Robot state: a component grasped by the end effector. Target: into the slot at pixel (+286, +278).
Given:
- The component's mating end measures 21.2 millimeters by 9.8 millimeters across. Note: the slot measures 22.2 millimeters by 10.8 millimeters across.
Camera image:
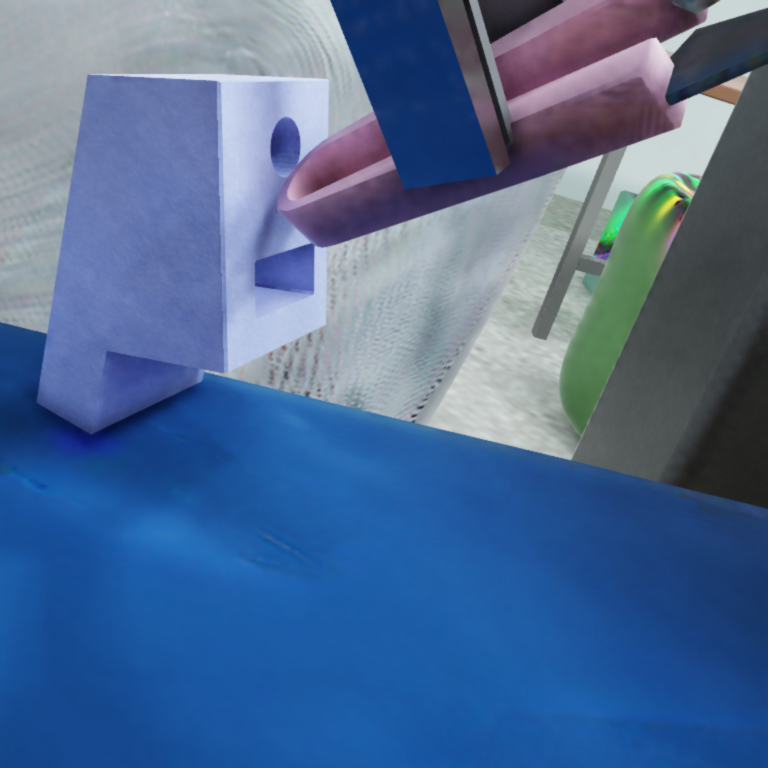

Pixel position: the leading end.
(299, 205)
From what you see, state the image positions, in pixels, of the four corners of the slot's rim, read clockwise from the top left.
(254, 261), (314, 241), (314, 294), (255, 319)
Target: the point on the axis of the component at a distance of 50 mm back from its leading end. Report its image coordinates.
(515, 105)
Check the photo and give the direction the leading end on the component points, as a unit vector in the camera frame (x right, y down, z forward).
[-0.70, 0.16, 0.70]
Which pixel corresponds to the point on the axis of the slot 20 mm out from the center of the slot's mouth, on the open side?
(380, 292)
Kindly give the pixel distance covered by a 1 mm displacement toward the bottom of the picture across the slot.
5.2
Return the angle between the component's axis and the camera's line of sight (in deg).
45°
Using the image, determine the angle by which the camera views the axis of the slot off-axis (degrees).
60°
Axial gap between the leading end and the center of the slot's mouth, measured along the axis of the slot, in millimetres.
3.7 mm
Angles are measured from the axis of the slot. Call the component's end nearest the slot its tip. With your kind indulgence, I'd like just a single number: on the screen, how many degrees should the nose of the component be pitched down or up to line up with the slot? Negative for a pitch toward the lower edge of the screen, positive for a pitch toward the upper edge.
+20°
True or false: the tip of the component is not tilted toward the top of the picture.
True
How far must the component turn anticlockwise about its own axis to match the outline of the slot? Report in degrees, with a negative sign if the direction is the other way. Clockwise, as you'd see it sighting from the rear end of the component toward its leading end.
-38
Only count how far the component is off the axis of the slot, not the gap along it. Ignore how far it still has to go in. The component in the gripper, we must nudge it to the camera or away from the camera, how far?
Away from the camera, 4.7 mm.
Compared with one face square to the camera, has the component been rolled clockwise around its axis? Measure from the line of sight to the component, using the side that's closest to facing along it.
no
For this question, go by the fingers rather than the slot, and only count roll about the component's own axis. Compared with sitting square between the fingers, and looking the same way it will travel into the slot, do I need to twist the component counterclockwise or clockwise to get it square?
clockwise
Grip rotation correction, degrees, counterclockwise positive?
-22°
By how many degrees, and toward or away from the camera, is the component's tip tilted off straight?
21 degrees, away from the camera.
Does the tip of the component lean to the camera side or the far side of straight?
It leans to the far side, by 21°.
